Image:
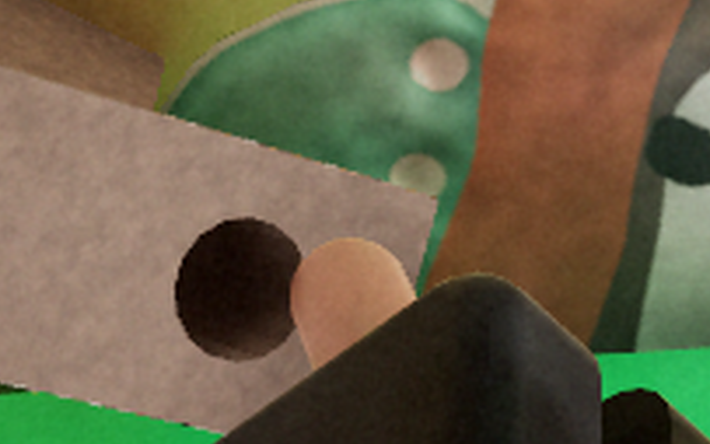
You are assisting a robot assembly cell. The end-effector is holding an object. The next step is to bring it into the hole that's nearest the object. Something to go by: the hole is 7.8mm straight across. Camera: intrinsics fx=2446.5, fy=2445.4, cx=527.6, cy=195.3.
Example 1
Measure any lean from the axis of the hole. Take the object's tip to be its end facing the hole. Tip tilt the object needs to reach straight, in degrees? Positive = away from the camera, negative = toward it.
-10°
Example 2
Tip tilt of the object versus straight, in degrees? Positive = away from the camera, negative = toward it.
+10°
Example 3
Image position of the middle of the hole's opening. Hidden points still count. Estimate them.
[242, 290]
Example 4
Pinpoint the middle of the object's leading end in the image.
[341, 279]
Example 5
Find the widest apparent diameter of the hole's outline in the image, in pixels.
146 px
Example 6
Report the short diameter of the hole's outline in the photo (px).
130 px
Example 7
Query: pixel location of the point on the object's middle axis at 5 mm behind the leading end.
[360, 320]
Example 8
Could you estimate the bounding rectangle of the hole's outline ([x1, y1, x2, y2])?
[174, 217, 308, 362]
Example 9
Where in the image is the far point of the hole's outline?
[305, 307]
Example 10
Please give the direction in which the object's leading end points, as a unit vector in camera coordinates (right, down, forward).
[-0.25, -0.37, 0.89]
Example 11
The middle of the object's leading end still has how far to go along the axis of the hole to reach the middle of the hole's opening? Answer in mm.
10.9 mm
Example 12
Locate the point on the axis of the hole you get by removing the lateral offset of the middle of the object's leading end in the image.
[331, 316]
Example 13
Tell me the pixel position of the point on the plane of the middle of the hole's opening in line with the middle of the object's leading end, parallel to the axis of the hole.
[252, 255]
